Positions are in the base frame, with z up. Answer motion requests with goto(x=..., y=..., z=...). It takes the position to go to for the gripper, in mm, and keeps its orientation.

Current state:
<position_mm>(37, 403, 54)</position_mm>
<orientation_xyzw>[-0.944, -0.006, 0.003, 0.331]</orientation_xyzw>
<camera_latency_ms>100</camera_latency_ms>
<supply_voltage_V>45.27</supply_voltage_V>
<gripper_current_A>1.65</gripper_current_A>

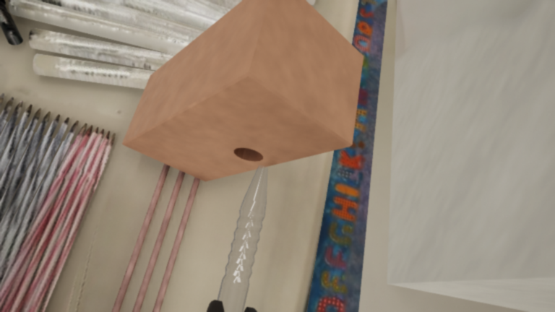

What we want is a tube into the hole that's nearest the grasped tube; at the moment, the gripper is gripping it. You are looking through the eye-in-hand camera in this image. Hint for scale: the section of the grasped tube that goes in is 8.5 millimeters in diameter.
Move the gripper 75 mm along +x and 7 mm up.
goto(x=112, y=403, z=61)
